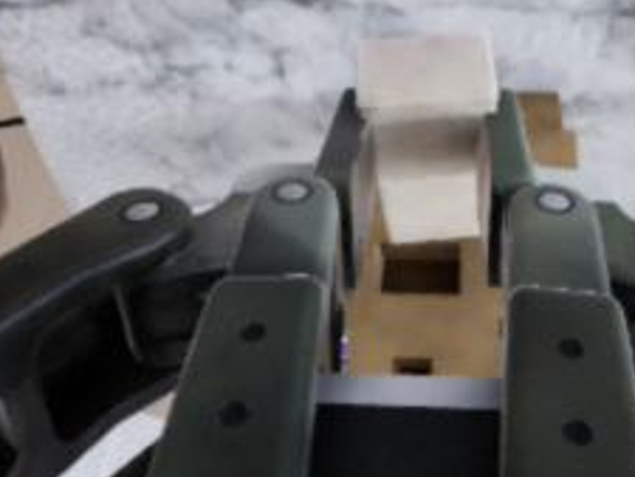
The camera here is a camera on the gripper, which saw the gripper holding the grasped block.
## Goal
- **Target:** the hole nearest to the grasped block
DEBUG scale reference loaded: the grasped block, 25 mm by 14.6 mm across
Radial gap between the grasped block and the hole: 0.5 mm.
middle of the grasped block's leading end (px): (433, 215)
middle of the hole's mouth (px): (416, 267)
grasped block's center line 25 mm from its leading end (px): (431, 179)
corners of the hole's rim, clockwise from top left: (375, 241), (460, 243), (459, 295), (371, 292)
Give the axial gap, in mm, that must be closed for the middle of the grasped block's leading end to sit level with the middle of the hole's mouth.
Can't tell exactly from this far: probably 5 to 26 mm. A closer look would settle it.
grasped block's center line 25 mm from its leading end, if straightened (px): (428, 179)
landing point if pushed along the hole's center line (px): (437, 239)
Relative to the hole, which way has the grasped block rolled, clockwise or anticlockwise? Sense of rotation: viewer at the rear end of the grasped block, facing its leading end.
anticlockwise
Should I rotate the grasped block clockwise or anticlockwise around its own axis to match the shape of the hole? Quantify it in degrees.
clockwise, 8 deg
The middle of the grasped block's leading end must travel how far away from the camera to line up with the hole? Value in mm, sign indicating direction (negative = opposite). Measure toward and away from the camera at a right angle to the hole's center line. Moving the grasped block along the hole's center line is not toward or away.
-7
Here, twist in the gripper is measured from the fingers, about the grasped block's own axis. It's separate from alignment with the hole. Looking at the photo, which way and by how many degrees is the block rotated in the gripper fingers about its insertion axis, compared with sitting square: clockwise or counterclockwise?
counterclockwise, 7°
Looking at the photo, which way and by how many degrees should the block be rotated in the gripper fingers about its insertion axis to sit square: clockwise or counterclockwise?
clockwise, 7°
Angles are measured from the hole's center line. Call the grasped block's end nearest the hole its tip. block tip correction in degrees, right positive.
2
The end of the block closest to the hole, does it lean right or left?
It leans left.
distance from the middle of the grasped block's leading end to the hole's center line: 11 mm
